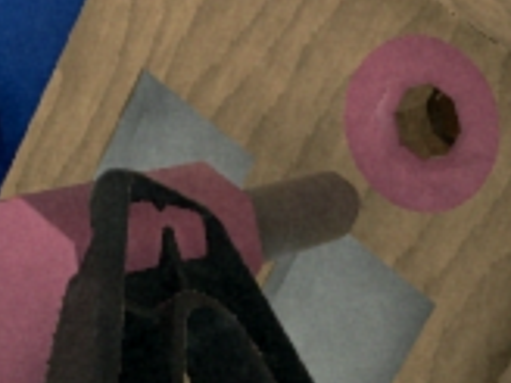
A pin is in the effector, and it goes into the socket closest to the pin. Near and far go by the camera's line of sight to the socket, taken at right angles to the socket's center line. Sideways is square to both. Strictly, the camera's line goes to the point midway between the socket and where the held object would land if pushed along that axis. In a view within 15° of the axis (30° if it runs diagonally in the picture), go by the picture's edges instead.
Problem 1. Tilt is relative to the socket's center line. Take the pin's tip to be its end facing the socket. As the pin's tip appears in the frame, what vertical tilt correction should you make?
Tip tilted up

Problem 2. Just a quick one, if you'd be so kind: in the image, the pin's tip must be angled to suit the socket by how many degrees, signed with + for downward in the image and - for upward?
-2.1°

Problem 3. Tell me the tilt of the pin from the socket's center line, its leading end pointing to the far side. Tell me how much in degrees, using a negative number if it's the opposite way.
6.3

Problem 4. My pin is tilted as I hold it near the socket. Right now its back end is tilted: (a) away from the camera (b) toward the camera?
b

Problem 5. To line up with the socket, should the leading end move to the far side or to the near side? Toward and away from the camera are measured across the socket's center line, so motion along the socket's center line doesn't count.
near side

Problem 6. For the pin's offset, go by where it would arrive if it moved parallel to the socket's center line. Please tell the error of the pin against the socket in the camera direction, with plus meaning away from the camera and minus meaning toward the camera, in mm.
+4.6 mm
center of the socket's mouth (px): [419, 123]
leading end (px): [341, 201]
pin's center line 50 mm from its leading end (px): [80, 274]
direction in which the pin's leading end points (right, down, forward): [0.41, 0.06, 0.91]
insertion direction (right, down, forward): [0.49, -0.01, 0.87]
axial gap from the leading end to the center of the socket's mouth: 14.7 mm
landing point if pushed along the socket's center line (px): [404, 179]
